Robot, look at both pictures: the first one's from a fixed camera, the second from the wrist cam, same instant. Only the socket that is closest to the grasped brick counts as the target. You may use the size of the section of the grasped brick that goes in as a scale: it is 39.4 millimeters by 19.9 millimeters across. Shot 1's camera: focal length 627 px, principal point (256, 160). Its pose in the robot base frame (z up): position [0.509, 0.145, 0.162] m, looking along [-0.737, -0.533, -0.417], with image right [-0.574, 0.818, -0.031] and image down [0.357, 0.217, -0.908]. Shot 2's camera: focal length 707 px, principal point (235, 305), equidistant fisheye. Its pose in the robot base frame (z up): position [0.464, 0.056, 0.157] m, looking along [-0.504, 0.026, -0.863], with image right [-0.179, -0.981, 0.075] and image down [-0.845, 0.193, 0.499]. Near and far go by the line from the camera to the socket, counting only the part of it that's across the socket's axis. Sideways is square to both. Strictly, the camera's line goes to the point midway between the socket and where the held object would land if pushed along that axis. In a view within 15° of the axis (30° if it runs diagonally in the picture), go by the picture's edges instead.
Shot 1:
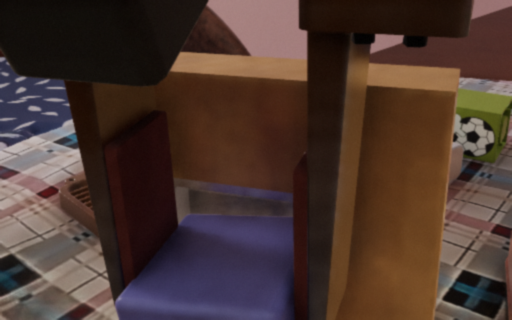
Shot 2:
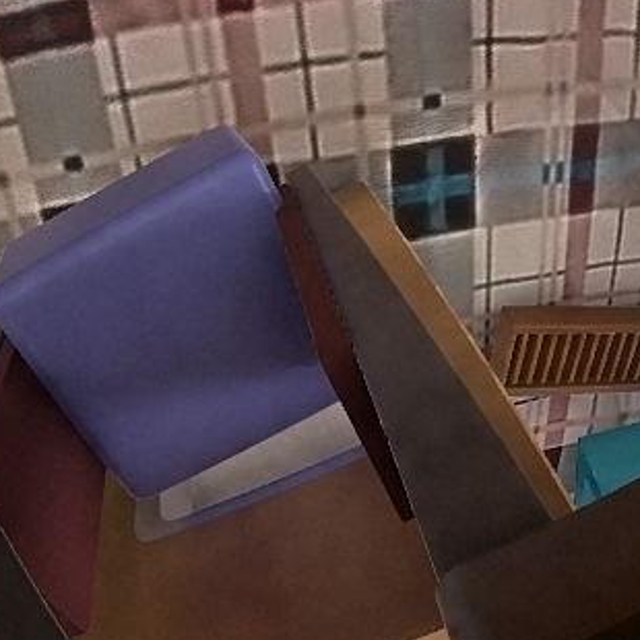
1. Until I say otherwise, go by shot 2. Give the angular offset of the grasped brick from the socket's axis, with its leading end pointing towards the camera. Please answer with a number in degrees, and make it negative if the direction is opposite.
2
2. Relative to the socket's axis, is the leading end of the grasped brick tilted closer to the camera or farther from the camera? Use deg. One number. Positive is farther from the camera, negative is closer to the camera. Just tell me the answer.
-2
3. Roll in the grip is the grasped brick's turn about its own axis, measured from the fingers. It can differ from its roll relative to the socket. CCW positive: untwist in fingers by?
-8°
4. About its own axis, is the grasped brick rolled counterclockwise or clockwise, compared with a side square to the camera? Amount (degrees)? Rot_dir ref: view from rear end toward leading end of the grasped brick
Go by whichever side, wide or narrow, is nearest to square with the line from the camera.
7° clockwise
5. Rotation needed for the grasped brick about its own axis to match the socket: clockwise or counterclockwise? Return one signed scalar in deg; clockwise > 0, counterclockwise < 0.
7
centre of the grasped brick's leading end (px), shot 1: (258, 244)
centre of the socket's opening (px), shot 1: (245, 235)
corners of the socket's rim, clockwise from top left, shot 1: (169, 185), (325, 206), (324, 287), (177, 261)
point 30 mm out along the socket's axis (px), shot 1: (202, 300)
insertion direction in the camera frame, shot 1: [0.33, -0.40, 0.85]
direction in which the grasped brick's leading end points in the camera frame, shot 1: [0.33, -0.43, 0.84]
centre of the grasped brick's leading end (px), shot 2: (241, 415)
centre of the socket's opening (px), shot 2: (282, 419)
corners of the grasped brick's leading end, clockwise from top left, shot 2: (131, 435), (333, 329), (372, 389), (138, 509)
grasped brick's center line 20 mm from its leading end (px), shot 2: (180, 317)
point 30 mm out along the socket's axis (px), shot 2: (194, 271)
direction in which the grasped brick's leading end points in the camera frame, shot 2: [0.44, 0.78, 0.45]
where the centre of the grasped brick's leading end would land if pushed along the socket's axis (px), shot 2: (253, 434)
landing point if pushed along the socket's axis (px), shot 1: (263, 235)
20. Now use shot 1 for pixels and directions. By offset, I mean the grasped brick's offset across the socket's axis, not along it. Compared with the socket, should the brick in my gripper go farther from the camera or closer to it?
It should go farther from the camera.
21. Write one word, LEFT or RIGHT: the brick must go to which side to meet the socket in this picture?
LEFT
